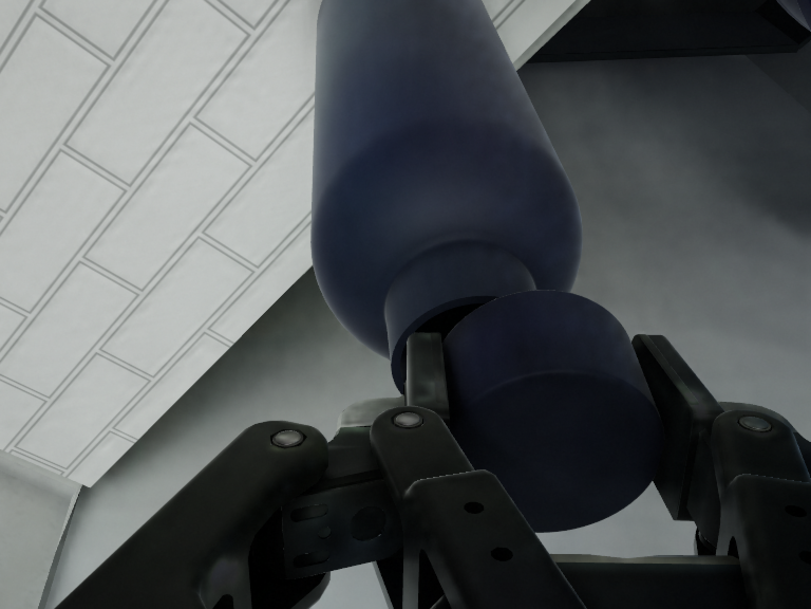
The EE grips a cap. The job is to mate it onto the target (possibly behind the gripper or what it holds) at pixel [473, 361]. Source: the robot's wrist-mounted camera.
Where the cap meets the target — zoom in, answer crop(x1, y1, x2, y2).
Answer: crop(341, 70, 811, 540)
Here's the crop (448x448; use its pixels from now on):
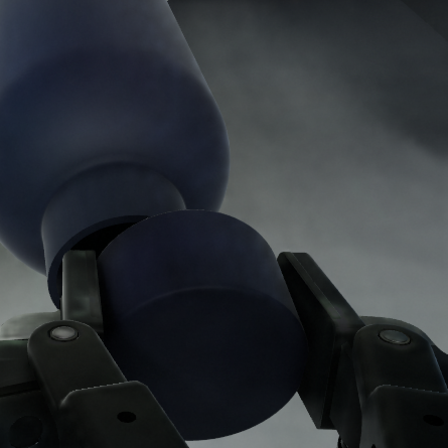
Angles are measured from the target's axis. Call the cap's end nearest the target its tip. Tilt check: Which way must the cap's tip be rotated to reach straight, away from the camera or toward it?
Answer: The tip must be rotated 5° toward the camera.
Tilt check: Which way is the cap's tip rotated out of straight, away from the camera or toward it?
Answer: The tip is rotated 5° away from the camera.
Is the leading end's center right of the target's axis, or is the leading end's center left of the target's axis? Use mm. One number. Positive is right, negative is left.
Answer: 12
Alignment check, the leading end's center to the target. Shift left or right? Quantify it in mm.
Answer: Left, 12 mm
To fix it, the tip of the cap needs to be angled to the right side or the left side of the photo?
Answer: It needs to be angled to the left side.
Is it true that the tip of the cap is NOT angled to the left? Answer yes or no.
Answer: yes
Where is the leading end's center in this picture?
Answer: (182, 286)
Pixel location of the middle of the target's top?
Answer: (125, 278)
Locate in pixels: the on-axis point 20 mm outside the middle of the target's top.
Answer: (139, 341)
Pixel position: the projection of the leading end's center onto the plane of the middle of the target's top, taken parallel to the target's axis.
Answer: (176, 266)
